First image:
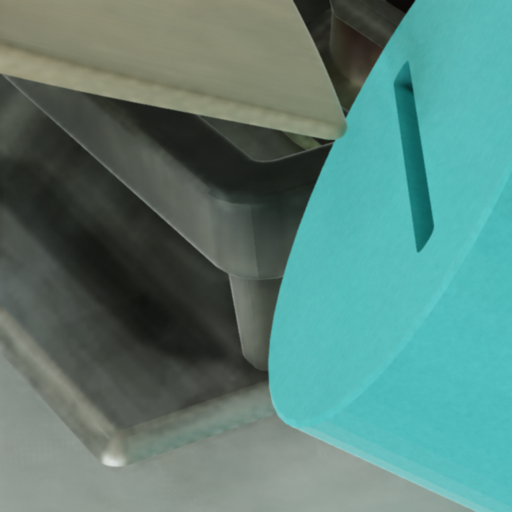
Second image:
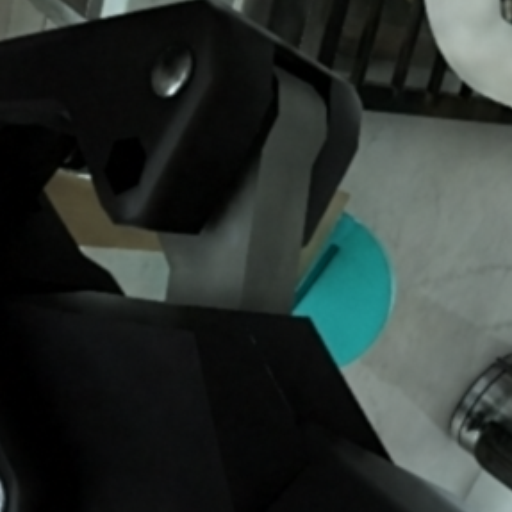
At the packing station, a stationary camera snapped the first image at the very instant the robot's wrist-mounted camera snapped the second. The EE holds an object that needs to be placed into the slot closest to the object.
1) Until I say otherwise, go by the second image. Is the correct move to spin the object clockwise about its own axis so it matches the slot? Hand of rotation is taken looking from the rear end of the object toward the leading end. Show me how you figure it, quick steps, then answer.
Across its leading end, its midline runs from (298, 284) to (348, 198)
Matched to the slot, that would run from (296, 282) to (351, 199)
So it's rolled about 4° counterclockwise
Answer: Yes
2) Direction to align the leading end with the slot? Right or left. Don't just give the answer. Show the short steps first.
Leading end at (323, 241), slot at (303, 290)
Gap along the axis ≈ 12.9 mm
Pushed straight in, it lands at (327, 242)
Its miss has a component of 24.3 px right
Scale that way ≈ 1.8 px/mm
Offset = 24.3 / 1.8 = 13.5 mm
Answer: Left
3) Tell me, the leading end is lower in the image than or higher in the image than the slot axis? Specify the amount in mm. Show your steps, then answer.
Leading end at (323, 241), slot at (303, 290)
Gap along the axis ≈ 12.9 mm
Pushed straight in, it lands at (327, 242)
Its miss has a component of 47.6 px up in the image
Scale that way ≈ 1.8 px/mm
Offset = 47.6 / 1.8 = 26.4 mm
Answer: Higher, 26.4 mm
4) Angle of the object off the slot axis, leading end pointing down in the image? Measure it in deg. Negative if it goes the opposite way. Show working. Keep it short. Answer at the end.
Leading end at (323, 241)
50 mm back along its center line: (279, 237)
If it were straight, that would be at (306, 239)
The difference has a component of 2.1 px up in the image
At about 2.16 px/mm, that's 2.1 / 2.16 = 1.0 mm
Its rear end leans asin(1.0 / 50) = 1° that way, so its leading end points down in the image
Answer: 1
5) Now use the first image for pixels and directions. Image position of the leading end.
(320, 63)
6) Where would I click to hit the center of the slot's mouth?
(412, 150)
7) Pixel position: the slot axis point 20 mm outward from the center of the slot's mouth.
(303, 95)
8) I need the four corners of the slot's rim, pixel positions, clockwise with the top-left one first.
(408, 57), (434, 230), (417, 256), (393, 81)
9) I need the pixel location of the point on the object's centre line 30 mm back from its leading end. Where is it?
(149, 25)
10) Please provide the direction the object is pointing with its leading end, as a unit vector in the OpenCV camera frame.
[0.92, 0.17, 0.35]
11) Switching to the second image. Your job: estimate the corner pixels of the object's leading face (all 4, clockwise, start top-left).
(346, 196), (351, 199), (300, 285), (296, 282)
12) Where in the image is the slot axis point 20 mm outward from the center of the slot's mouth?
(295, 292)
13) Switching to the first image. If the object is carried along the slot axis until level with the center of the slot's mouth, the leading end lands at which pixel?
(386, 96)
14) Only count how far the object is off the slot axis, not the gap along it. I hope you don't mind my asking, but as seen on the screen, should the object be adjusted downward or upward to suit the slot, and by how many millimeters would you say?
Downward, 6.0 mm
